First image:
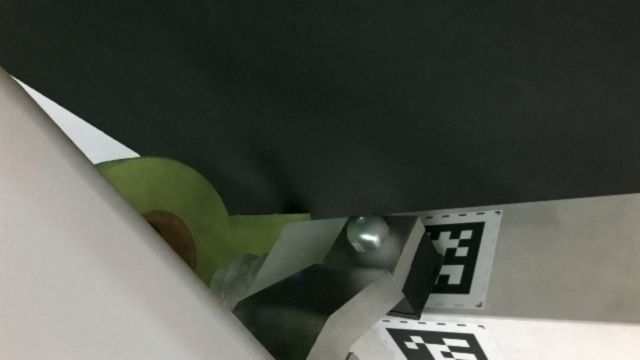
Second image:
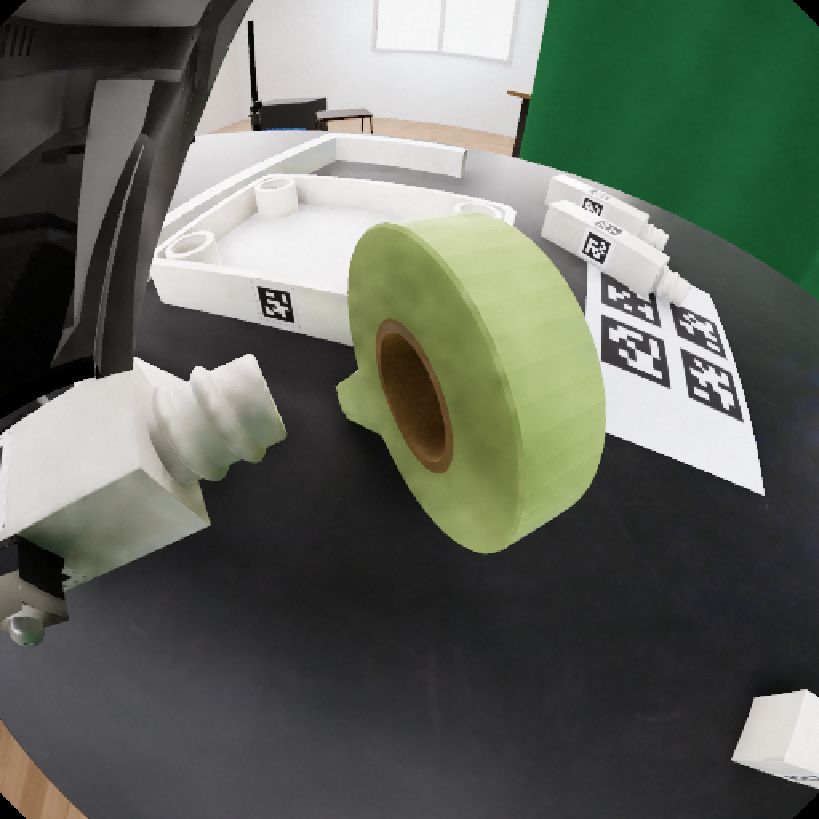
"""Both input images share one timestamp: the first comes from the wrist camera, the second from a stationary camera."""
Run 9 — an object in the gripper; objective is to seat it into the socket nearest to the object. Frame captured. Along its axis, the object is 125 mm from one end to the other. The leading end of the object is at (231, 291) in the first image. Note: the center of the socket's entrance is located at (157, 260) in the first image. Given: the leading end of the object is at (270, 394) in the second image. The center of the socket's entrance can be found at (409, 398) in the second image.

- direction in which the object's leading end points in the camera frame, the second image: [0.87, -0.41, 0.29]
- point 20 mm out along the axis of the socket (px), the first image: (193, 263)
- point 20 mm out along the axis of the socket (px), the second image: (319, 431)
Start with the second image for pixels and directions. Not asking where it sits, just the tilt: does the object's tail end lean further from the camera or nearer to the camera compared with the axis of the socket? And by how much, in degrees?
further, 1°
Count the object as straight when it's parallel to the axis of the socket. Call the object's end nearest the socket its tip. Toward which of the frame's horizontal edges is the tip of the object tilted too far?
Toward the top edge
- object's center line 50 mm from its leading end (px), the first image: (360, 295)
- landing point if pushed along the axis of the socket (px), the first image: (181, 284)
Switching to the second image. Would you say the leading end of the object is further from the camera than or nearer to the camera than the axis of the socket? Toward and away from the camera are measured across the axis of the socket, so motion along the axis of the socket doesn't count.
further
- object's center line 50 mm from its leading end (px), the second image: (87, 484)
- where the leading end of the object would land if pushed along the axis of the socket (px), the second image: (381, 356)
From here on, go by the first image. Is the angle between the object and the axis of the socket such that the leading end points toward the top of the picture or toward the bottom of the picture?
down
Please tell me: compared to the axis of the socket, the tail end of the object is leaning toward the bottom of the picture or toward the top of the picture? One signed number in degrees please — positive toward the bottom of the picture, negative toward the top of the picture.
-4
